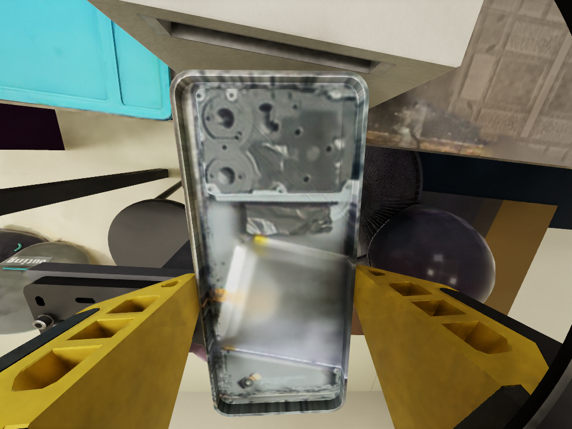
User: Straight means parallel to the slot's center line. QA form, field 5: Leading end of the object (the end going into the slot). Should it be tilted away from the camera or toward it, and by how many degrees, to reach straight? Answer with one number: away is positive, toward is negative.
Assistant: -6.1°
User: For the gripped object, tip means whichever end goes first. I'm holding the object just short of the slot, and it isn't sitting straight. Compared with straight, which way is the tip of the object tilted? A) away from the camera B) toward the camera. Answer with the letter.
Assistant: A
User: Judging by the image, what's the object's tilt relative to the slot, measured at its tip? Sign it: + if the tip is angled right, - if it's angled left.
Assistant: -7.6°
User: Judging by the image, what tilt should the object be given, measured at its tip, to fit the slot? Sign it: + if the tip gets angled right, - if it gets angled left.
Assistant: 7.6°
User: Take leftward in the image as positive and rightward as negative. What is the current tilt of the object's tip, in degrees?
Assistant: 7.6°
